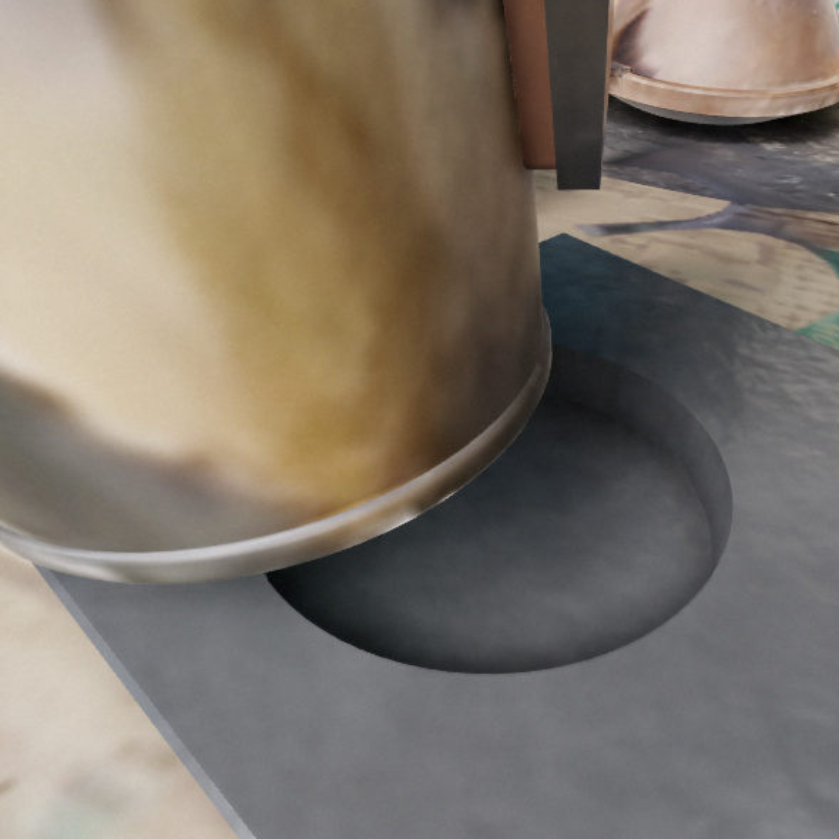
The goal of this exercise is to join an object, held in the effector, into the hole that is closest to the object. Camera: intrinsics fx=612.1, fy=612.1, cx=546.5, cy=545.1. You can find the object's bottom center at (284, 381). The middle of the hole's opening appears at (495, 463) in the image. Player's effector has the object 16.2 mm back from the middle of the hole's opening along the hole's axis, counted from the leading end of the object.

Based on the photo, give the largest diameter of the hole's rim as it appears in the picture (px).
492

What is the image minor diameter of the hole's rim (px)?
336

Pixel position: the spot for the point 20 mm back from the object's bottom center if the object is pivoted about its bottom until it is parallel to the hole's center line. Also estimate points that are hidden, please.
(234, 213)

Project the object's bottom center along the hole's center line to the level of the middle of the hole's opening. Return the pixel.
(313, 476)

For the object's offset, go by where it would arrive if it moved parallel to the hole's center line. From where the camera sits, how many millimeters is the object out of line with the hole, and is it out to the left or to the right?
26.7 mm, to the left

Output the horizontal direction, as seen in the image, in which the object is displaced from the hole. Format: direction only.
left

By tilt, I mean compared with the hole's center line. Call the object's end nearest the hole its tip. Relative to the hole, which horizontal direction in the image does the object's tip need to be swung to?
Left

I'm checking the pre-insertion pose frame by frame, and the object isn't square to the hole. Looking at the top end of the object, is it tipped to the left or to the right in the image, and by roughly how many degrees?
To the left, about 6°

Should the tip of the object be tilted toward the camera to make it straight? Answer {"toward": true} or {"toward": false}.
{"toward": false}

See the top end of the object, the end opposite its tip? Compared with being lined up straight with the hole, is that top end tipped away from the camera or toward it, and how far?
Away from the camera, 2 degrees.

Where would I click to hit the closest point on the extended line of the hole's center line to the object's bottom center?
(495, 371)

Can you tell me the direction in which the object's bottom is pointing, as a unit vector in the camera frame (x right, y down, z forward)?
[0.05, 0.66, 0.75]
